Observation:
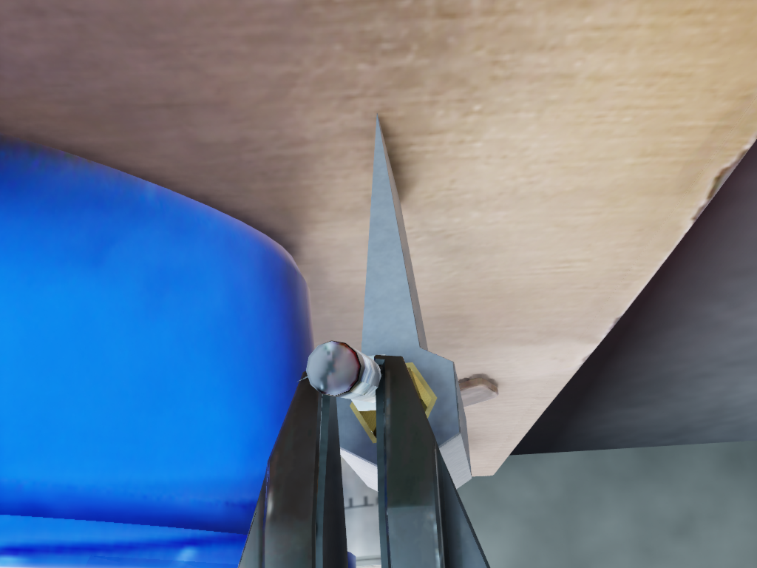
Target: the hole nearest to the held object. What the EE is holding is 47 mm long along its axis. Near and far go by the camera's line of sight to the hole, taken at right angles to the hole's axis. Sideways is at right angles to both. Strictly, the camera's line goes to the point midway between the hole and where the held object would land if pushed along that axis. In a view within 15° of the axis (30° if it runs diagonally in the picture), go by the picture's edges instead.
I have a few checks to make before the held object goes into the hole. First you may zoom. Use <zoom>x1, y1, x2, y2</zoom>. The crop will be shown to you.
<zoom>220, 170, 520, 470</zoom>
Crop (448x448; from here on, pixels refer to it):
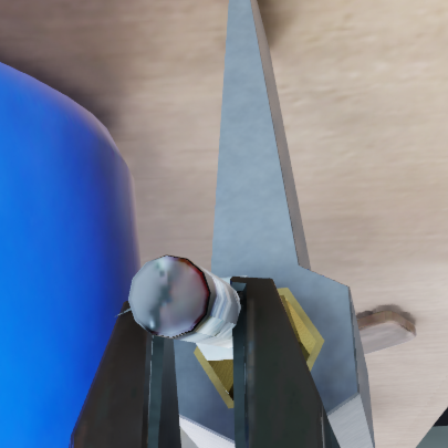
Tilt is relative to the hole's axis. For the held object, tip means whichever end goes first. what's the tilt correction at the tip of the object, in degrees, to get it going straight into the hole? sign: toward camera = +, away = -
+15.2°
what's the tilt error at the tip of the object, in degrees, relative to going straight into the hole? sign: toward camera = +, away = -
-15.2°
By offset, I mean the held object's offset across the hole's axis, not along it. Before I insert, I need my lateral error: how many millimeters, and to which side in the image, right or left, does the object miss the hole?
1.7 mm, left
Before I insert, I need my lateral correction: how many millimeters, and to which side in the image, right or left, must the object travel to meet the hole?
1.7 mm, right
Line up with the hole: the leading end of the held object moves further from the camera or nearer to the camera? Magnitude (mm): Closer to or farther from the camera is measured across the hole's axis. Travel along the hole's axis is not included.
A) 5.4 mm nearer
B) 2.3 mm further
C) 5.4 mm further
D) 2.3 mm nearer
D
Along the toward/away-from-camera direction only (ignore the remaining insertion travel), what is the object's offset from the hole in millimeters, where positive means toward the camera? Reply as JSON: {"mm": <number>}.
{"mm": -2.3}
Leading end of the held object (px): [230, 319]
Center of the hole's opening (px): [258, 346]
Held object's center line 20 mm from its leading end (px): [209, 311]
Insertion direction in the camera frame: [0.16, 0.43, 0.89]
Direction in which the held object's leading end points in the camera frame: [0.11, 0.17, 0.98]
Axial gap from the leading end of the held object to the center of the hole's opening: 8.1 mm
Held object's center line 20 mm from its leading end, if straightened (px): [202, 263]
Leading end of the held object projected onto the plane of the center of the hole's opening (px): [240, 337]
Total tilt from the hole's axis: 15.9°
